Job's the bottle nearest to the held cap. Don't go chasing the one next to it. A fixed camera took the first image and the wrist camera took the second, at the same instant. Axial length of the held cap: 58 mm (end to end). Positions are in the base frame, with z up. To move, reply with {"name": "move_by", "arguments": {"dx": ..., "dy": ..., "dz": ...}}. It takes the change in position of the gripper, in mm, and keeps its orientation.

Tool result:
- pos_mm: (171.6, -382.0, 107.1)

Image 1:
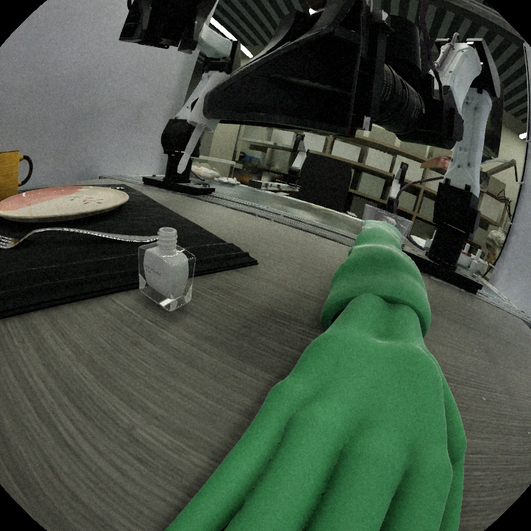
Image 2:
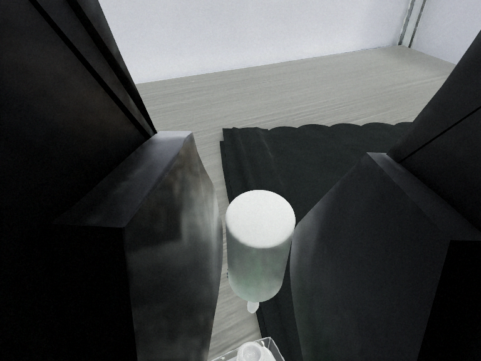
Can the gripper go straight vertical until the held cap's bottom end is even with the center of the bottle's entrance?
{"name": "move_by", "arguments": {"dx": 0.0, "dy": 0.0, "dz": -32.1}}
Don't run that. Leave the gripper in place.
{"name": "move_by", "arguments": {"dx": 0.0, "dy": 0.0, "dz": 0.0}}
